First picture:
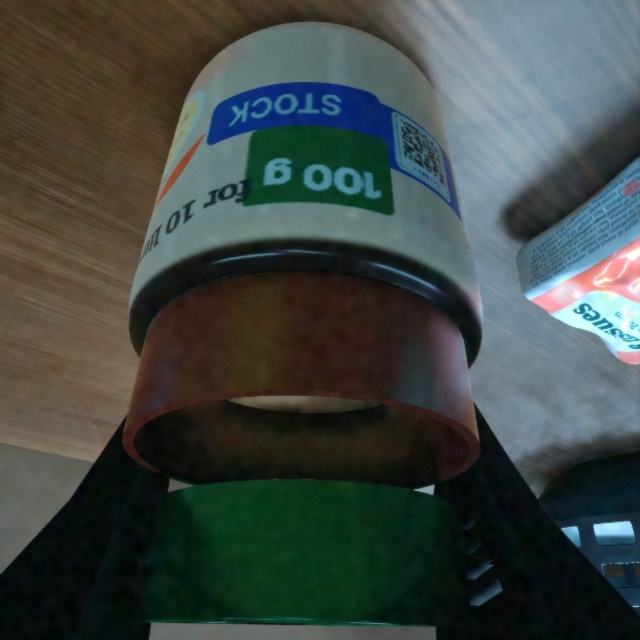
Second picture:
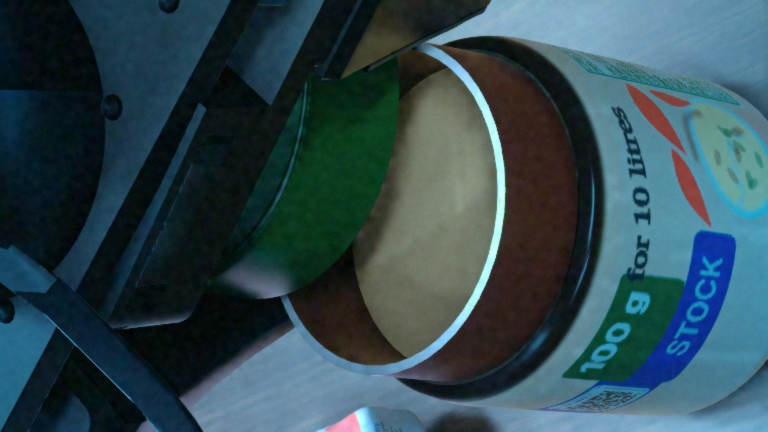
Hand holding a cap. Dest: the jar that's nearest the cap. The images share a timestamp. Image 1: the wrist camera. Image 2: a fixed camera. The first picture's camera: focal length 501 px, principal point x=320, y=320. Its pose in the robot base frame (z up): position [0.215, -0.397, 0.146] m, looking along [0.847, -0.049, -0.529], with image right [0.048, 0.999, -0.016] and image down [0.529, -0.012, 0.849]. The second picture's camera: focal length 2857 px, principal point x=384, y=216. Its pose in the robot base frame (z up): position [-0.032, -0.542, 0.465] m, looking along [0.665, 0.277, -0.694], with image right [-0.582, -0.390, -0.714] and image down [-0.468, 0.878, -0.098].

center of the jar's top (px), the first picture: x=302, y=460
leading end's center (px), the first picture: x=304, y=516
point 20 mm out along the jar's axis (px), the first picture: x=297, y=592
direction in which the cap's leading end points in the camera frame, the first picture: [0.01, -0.85, 0.52]
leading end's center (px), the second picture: x=270, y=113
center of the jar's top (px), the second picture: x=381, y=206
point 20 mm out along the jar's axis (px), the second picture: x=297, y=194
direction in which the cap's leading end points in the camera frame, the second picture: [0.72, 0.10, 0.69]
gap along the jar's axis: 3.2 mm
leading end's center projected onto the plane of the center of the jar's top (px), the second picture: x=283, y=115
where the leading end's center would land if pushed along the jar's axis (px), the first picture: x=305, y=501
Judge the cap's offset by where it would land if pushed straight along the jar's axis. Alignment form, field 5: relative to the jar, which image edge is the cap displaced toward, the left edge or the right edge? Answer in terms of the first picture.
Right edge
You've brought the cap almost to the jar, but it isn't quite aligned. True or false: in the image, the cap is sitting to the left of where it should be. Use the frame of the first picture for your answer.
False
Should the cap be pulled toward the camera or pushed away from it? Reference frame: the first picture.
pulled
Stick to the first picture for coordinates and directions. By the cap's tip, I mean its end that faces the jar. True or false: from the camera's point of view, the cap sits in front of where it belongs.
False
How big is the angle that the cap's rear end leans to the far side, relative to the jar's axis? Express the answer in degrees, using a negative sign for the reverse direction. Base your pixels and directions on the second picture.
0
